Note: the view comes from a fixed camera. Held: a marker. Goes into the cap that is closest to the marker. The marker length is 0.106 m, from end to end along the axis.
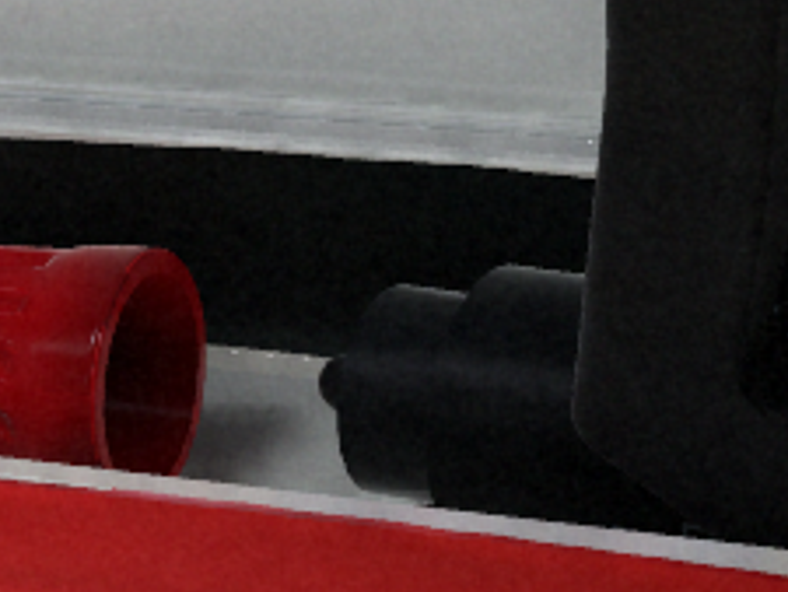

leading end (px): [321, 379]
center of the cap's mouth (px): [152, 382]
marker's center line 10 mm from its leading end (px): [457, 400]
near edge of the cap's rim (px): [104, 378]
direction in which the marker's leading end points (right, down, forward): [-0.85, -0.16, 0.50]
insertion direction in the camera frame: [-0.90, -0.12, 0.41]
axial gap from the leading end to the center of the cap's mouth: 13 mm
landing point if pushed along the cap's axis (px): [142, 360]
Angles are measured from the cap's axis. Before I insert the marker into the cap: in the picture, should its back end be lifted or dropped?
Lifted
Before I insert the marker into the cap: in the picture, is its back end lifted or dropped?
Dropped
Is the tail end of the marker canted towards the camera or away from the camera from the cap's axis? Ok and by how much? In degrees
6 degrees towards
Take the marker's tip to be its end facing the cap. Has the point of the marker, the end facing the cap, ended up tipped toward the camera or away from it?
Away from it
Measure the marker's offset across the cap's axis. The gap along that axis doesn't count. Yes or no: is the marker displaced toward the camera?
Yes
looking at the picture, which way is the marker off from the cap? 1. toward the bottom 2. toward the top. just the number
2
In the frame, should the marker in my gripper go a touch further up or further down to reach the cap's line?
down
